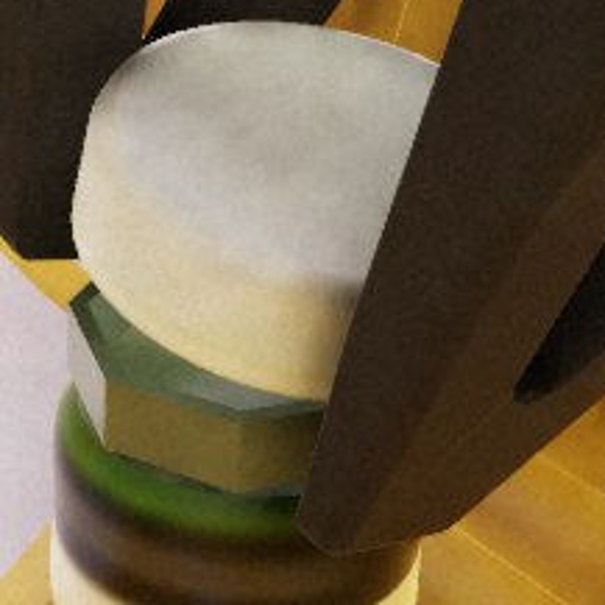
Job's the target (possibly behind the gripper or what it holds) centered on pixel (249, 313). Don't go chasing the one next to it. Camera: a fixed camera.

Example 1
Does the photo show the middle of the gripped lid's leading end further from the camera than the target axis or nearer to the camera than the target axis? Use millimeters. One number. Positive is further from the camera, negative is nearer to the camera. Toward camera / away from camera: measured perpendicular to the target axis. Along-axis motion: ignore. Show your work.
Bottom at (300, 247), target at (249, 313)
Gap along the axis ≈ 7.9 mm
Pushed straight on, it lands at (294, 340)
Its miss has a component of 23.6 px nearer to the camera
Scale that way ≈ 7.42 px/mm
Offset = 23.6 / 7.42 = 3.2 mm
So: -3.2

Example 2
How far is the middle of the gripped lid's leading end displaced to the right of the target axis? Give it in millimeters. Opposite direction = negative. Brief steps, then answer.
Bottom at (300, 247), target at (249, 313)
Gap along the axis ≈ 7.9 mm
Pushed straight on, it lands at (294, 340)
Its miss has a component of 45.8 px to the right
Scale that way ≈ 13.58 px/mm
Offset = 45.8 / 13.58 = 3.4 mm
So: 3.4

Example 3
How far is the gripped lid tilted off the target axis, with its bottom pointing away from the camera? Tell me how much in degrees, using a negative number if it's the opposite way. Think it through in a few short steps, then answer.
If it were straight, the gripped lid would be seen about 59° from end-on
It's seen about 54° from end-on
Its top leans 59 - 54 = 5° nearer to the camera, so its bottom points further from the camera
So: 5

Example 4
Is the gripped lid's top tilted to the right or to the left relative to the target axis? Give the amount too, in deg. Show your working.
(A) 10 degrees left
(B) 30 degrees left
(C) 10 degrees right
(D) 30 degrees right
Bottom at (300, 247)
10 mm back along its center line: (333, 131)
If it were straight, that would be at (308, 120)
The difference has a component of 24.8 px to the right
At about 14.92 px/mm, that's 24.8 / 14.92 = 1.7 mm
Its top leans asin(1.7 / 10) = 10° that way, so its bottom points to the left
So: C

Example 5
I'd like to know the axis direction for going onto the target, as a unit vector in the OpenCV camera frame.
[-0.01, 0.84, 0.54]

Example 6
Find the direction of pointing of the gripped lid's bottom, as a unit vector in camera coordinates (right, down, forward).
[-0.16, 0.76, 0.64]

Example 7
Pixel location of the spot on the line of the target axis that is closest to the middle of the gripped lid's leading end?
(254, 222)
